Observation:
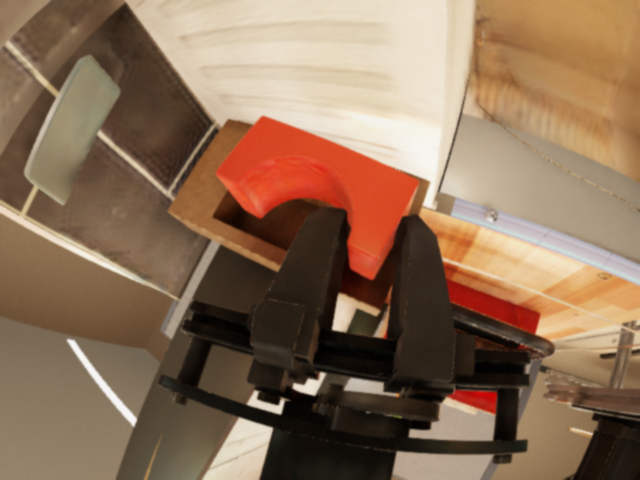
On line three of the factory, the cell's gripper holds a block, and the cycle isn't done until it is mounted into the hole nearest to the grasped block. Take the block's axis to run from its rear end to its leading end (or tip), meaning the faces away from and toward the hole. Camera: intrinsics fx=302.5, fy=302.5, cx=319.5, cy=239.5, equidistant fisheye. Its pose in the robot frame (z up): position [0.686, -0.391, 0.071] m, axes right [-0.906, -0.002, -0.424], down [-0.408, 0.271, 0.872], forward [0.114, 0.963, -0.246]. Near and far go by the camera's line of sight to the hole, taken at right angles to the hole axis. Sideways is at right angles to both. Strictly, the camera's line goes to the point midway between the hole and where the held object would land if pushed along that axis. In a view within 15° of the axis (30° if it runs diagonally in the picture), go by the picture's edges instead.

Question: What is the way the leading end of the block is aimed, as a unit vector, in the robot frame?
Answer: [-0.14, 0.99, 0.00]
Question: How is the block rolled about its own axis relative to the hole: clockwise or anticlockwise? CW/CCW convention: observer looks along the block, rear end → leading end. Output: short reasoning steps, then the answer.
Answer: Across its leading end, its midline runs from (302, 243) to (339, 185)
Matched to the hole, that would run from (306, 244) to (336, 184)
So it's rolled about 6° clockwise
So: Clockwise
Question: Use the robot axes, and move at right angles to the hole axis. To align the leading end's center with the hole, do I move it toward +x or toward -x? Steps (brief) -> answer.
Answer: Move to the right ≈ -13.1 mm, along [-0.68, -0.09, -0.73]
Move further from the camera ≈ 7.1 mm, along [0.72, 0.10, -0.68]
x: -13.1 × -0.68 + 7.1 × 0.72 = 14.0 mm
So: +x
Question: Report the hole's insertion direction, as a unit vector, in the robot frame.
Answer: [-0.13, 0.99, 0.00]
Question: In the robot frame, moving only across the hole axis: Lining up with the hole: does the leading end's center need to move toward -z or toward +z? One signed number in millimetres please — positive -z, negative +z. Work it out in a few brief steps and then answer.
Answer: Move to the right ≈ -13.1 mm, along [-0.68, -0.09, -0.73]
Move further from the camera ≈ 7.1 mm, along [0.72, 0.10, -0.68]
z: -13.1 × -0.73 + 7.1 × -0.68 = 4.7 mm
So: -4.7
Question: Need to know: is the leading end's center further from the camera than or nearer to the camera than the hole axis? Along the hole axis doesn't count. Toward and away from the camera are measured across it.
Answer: Nearer
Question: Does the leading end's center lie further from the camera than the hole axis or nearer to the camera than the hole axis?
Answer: Nearer
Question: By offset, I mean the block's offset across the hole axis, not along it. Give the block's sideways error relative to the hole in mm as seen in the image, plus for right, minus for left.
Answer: +13.1 mm
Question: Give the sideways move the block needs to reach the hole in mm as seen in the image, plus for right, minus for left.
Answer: -13.1 mm
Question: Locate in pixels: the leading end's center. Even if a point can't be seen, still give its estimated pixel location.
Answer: (321, 213)
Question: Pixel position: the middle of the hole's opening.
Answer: (286, 212)
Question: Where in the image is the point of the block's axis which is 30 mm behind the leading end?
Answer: (310, 173)
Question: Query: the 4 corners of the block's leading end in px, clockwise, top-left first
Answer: (280, 158), (406, 219), (372, 281), (243, 209)
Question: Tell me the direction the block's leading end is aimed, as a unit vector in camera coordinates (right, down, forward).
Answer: [0.12, 0.33, 0.94]
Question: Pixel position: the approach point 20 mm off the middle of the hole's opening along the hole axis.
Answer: (274, 189)
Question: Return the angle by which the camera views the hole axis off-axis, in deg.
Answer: 27°
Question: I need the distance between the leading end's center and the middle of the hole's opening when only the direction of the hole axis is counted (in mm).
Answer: 1.4 mm
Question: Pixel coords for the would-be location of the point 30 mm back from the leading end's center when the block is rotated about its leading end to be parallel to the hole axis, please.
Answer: (310, 174)
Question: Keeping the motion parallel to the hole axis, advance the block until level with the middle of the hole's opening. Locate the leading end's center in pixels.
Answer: (322, 214)
